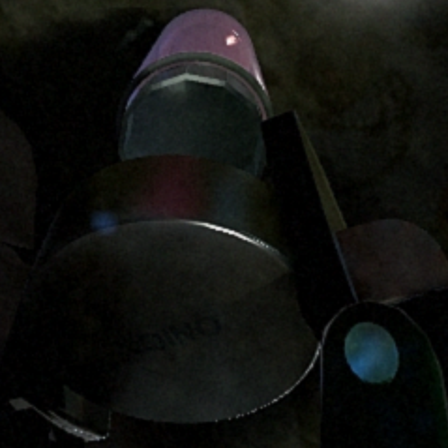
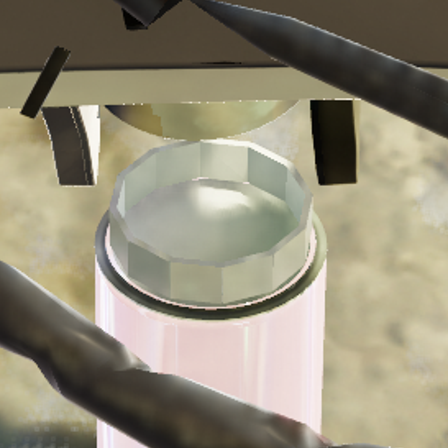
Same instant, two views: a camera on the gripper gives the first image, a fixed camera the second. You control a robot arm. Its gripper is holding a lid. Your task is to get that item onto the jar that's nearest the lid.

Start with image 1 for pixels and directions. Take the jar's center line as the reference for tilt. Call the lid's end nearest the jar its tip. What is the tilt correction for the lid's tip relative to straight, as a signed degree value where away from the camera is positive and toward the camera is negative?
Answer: +11°
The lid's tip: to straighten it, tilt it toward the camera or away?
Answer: Away, by 11°.
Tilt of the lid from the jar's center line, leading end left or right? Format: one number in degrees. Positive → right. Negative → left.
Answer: -2
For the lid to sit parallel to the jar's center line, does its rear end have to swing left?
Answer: Yes
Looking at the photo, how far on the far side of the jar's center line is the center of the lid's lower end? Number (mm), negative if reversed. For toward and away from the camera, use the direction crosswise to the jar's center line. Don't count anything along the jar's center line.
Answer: 2.5
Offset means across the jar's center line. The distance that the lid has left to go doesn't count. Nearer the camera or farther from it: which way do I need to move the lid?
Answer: Nearer the camera.
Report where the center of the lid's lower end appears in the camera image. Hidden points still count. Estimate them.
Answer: [177, 258]
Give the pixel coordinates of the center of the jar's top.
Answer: [192, 147]
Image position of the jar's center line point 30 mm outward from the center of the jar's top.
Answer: [182, 221]
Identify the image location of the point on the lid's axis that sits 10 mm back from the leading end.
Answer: [171, 316]
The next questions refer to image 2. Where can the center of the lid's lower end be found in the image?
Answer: [204, 49]
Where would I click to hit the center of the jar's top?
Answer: [210, 201]
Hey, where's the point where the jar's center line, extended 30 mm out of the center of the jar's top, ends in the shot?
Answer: [212, 72]
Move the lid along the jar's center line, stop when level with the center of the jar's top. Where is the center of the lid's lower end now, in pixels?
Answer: [203, 208]
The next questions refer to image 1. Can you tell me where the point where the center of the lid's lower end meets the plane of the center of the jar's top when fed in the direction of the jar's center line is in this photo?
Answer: [191, 156]
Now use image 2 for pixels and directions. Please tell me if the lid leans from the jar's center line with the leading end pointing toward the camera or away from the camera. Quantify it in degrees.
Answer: Away, 10°
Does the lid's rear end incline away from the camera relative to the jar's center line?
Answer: No
